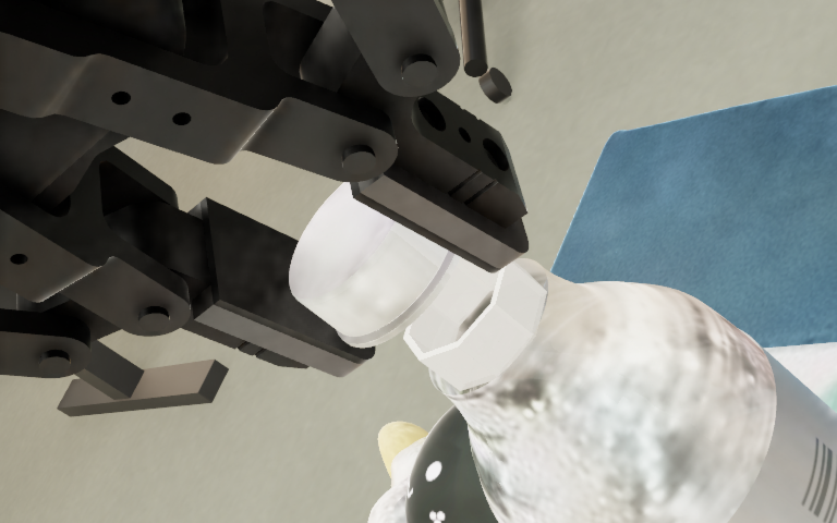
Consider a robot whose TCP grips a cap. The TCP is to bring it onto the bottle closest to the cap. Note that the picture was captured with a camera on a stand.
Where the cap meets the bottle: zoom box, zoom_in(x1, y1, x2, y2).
zoom_in(260, 130, 580, 450)
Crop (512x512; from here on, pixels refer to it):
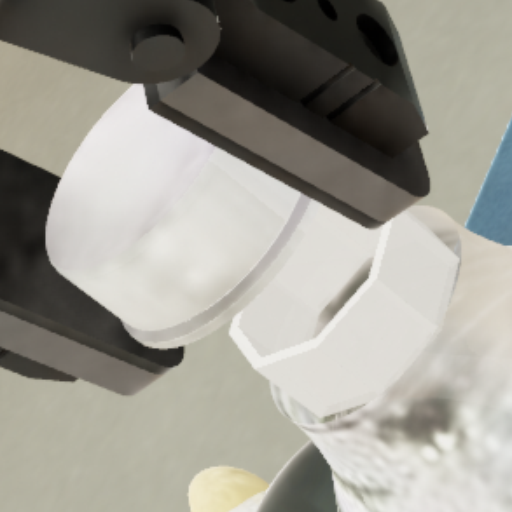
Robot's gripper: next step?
Move the cap 2 mm up in the image and 3 mm away from the camera. Then push it straight on.
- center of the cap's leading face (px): (228, 228)
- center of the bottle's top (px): (310, 271)
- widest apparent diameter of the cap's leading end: 288 px
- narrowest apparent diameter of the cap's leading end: 130 px
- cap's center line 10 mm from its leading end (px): (162, 176)
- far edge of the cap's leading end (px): (179, 189)
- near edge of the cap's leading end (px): (282, 270)
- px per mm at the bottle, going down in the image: 8.9
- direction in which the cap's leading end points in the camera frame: [0.69, 0.56, 0.46]
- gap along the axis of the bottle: 13 mm
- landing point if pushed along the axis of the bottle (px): (312, 292)
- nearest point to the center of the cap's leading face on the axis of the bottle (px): (227, 206)
